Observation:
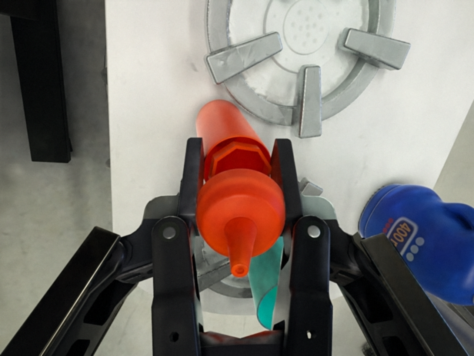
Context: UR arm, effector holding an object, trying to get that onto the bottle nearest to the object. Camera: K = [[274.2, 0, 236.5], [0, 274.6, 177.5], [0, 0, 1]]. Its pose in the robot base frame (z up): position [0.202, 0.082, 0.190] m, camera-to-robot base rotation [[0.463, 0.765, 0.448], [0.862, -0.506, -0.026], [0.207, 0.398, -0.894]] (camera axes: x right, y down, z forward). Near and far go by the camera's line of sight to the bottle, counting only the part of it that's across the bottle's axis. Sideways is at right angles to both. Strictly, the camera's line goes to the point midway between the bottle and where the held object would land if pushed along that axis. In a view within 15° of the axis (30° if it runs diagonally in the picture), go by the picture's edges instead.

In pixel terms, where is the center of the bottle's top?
(241, 175)
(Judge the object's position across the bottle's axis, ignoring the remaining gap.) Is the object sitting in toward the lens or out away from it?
out
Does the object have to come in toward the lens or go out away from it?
in
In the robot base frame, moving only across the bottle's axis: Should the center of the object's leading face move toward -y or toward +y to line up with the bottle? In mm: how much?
7 mm +y
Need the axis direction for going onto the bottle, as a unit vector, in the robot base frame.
[0.00, 0.00, -1.00]
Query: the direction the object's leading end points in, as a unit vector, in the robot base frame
[0.07, 0.17, -0.98]
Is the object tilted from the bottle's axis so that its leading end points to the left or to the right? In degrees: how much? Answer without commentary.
10° right
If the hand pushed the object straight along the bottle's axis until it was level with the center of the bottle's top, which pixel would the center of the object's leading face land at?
(229, 185)
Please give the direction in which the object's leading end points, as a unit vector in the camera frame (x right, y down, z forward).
[-0.02, -0.42, 0.91]
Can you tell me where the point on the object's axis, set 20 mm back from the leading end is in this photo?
(242, 241)
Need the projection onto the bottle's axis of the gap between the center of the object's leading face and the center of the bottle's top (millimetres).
22
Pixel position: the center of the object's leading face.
(240, 209)
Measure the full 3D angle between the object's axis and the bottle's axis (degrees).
11
